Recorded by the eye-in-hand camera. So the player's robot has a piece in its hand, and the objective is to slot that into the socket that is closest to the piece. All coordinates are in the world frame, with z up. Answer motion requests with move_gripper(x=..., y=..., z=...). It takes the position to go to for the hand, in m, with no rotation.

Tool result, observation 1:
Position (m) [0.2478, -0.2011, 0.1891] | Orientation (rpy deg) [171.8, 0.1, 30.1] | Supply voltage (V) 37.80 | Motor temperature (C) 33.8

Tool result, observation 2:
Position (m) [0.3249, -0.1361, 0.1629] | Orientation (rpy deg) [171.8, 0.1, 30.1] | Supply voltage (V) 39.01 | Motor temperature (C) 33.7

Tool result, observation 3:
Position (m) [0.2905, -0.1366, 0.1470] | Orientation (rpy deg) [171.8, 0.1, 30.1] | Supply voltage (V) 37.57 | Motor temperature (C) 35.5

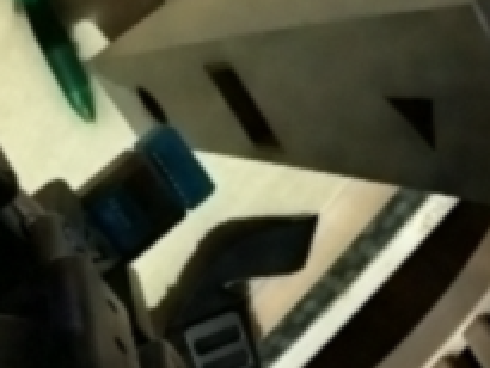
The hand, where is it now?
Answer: [0.2905, -0.1366, 0.1470]

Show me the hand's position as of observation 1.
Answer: [0.2478, -0.2011, 0.1891]
